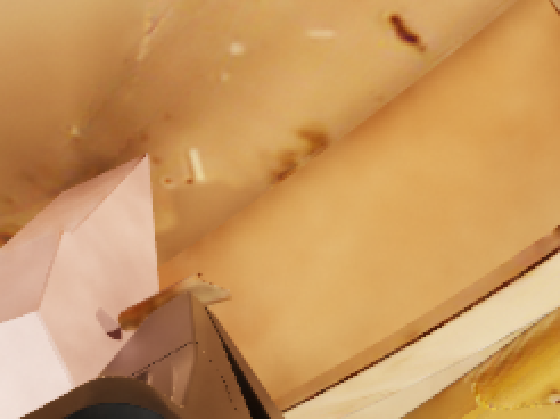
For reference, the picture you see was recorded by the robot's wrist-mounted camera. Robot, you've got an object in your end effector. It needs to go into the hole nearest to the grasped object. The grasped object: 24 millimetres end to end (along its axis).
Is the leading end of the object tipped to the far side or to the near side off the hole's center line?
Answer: near side
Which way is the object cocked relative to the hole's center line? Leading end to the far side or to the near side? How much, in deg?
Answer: near side, 12 deg
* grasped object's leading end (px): [120, 322]
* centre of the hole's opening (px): [109, 325]
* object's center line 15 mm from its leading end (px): [186, 299]
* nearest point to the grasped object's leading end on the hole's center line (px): [113, 324]
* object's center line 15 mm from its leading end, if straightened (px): [180, 301]
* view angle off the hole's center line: 56 deg
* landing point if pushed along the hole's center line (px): [115, 323]
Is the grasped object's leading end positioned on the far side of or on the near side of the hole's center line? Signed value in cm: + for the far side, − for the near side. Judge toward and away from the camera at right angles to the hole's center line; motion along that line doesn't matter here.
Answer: 0.27
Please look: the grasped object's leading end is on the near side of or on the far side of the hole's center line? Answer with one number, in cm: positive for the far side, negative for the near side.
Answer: 0.27
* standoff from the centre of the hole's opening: 0.11 cm
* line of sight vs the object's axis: 69 deg
